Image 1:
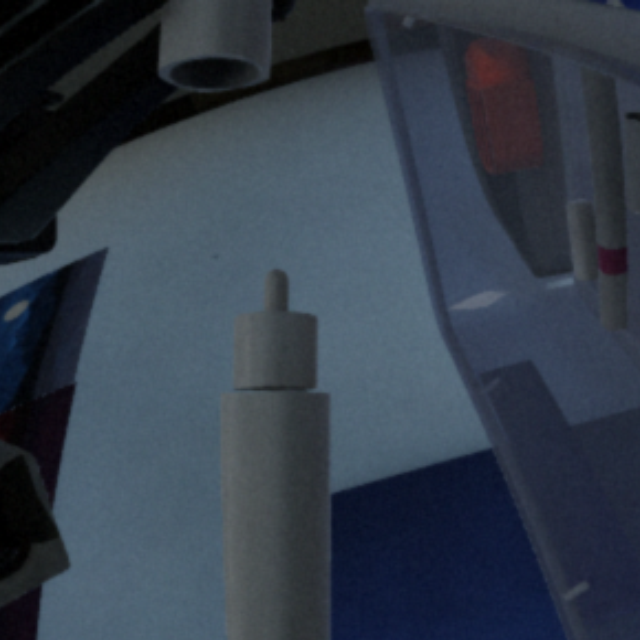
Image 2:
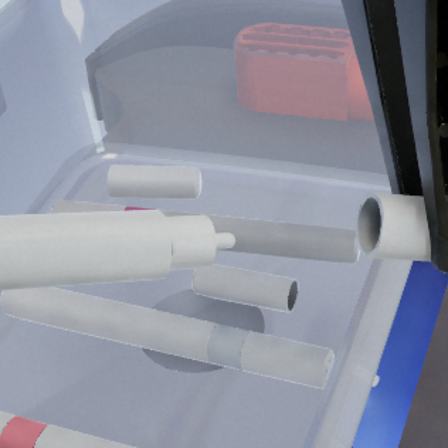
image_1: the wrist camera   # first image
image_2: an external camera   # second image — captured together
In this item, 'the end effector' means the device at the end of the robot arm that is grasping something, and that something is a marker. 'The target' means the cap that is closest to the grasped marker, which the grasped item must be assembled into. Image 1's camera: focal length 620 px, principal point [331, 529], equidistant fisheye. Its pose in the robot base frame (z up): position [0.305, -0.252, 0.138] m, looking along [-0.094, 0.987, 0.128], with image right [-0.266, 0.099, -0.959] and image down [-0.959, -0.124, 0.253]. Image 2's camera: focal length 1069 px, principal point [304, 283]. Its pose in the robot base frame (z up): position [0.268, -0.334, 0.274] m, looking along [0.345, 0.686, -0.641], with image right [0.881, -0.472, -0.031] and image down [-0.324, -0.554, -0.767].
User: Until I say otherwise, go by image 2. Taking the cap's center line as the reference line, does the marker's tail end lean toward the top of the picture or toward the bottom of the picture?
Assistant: down
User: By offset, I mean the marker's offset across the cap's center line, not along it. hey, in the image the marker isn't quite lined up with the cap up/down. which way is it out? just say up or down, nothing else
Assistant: down
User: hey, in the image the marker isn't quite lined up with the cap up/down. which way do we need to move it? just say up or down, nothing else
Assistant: up
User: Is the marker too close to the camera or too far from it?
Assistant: Too far
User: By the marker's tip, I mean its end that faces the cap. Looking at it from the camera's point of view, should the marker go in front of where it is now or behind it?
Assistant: front
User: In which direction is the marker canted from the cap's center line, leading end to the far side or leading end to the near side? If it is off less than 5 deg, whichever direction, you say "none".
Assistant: far side
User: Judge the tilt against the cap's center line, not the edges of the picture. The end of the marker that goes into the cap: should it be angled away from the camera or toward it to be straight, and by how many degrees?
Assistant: Toward the camera, 7.8°
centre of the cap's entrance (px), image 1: [214, 74]
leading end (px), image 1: [276, 269]
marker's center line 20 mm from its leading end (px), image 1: [276, 428]
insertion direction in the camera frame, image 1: [0.01, -0.94, -0.35]
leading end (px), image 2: [234, 240]
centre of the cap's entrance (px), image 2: [369, 225]
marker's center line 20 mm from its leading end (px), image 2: [138, 245]
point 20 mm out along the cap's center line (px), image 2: [274, 218]
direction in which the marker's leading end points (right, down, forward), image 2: [0.88, -0.07, 0.47]
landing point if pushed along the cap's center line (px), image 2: [354, 247]
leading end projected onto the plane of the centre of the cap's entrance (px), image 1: [278, 77]
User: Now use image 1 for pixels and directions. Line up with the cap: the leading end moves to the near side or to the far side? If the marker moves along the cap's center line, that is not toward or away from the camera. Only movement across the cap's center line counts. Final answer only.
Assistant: near side
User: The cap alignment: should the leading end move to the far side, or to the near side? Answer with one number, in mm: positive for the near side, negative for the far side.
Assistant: 1.5
